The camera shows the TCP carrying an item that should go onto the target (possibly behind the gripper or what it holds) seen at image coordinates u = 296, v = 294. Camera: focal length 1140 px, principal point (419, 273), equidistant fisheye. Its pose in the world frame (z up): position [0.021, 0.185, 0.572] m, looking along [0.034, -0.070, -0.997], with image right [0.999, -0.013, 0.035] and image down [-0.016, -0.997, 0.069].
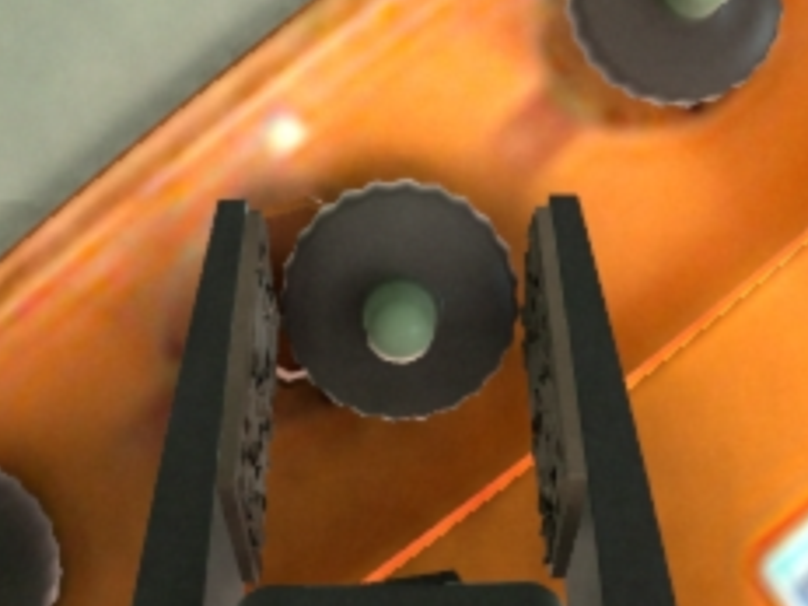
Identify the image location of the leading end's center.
(399, 294)
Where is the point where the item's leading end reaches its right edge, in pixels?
(517, 294)
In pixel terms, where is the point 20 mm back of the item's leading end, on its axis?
(399, 325)
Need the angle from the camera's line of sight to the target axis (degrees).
6.5 deg
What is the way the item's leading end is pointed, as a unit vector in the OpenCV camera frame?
[-0.02, -0.19, 0.98]
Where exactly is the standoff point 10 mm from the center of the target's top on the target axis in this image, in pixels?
(291, 299)
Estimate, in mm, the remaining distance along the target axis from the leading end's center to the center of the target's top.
Hard to tell when looking along the axis: probably 0 to 17 mm. A look from the side would help.
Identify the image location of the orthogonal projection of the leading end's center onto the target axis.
(294, 296)
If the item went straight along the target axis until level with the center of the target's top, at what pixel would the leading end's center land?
(399, 292)
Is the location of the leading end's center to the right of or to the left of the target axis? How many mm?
right, 16.1 mm
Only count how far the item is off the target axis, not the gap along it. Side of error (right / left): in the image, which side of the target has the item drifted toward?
Right
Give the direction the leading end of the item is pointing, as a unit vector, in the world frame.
[0.02, 0.12, -0.99]
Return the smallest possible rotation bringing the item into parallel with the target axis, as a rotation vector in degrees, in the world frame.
[-7, 1, 0]
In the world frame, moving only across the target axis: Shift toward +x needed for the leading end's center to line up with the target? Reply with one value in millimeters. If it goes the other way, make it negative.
-16.1
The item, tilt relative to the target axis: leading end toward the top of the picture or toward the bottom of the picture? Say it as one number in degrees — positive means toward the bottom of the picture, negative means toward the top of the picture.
-7.0
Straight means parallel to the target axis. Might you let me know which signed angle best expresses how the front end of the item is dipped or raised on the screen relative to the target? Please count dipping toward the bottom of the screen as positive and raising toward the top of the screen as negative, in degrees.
-7.0°
